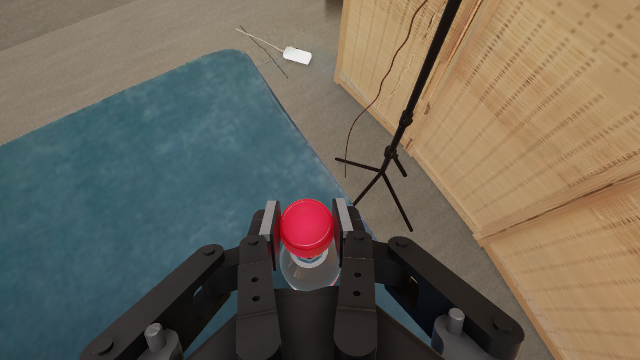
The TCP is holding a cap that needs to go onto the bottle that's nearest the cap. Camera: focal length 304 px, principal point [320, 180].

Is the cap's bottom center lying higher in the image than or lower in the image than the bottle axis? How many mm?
Lower, 3.5 mm
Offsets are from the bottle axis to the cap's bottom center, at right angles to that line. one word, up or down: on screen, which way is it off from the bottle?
down
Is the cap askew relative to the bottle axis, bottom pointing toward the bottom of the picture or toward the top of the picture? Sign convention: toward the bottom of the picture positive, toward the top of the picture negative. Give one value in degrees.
2
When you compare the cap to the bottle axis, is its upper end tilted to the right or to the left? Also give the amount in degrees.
Right, 1°
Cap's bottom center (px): [307, 231]
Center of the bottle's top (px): [308, 243]
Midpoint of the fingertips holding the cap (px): [306, 218]
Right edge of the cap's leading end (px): [333, 231]
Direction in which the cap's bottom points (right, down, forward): [-0.02, 0.42, 0.91]
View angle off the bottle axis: 12°
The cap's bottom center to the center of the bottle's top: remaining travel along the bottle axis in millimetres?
Unclear when looking along the axis: probably 38 to 63 mm. A side view would help.
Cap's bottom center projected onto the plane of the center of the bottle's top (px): [309, 248]
